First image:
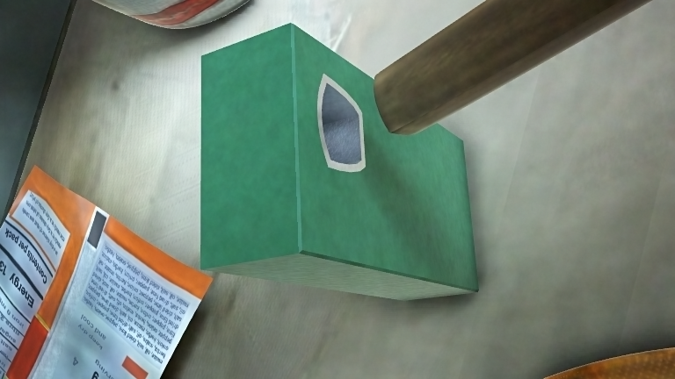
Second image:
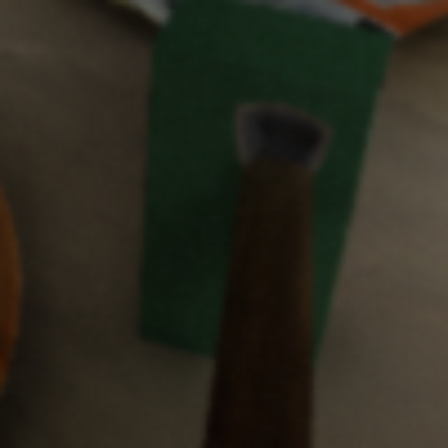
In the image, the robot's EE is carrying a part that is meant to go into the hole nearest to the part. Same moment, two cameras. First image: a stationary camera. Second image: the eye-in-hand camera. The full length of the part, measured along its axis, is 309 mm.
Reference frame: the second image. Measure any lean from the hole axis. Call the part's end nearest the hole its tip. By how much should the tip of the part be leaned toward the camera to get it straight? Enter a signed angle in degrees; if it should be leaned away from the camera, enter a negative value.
13°
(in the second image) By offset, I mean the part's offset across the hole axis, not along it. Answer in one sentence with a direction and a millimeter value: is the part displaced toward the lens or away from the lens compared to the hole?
It is displaced 2 mm away from the lens.
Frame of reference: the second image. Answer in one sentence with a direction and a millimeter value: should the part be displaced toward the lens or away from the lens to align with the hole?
It should be displaced 2 mm toward the lens.
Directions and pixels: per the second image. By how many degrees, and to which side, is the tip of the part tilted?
8° to the left
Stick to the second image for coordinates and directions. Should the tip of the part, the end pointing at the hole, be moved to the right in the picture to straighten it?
Yes
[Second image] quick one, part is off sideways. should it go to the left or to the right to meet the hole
to the left
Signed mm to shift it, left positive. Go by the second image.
2 mm
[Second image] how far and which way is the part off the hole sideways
2 mm right
